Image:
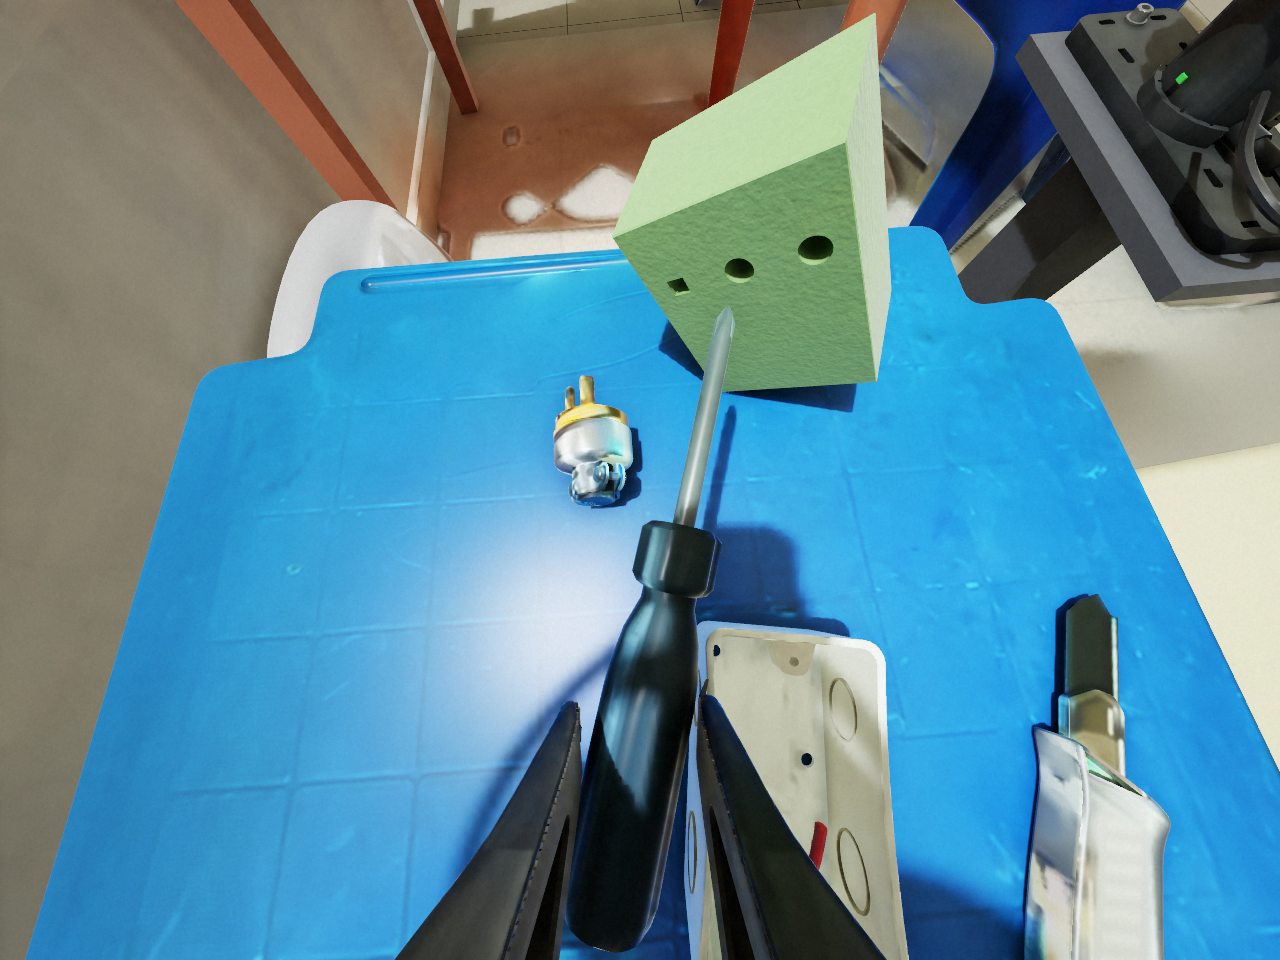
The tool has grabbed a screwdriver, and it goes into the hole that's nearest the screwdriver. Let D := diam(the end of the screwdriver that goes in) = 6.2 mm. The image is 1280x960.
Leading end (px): (728, 307)
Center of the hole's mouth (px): (739, 271)
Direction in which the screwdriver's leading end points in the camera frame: [0.22, -0.96, 0.18]
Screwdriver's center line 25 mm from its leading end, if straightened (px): (707, 376)
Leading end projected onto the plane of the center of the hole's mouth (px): (744, 253)

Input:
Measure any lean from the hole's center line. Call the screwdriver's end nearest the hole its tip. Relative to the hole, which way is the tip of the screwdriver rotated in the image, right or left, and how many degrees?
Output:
Left, 4.5 degrees

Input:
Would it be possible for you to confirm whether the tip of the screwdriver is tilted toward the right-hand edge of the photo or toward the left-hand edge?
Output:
It is tilted toward the left-hand edge.

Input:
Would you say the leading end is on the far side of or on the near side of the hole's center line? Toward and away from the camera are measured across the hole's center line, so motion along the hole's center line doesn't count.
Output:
Near side

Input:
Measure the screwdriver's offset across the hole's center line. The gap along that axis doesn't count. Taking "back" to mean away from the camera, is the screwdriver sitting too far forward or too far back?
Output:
too far forward

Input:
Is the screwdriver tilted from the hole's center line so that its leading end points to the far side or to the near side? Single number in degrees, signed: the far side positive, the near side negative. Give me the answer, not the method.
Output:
-5.1

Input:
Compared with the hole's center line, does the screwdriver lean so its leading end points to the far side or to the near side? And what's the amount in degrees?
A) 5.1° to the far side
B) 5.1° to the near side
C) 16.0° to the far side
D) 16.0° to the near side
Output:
B
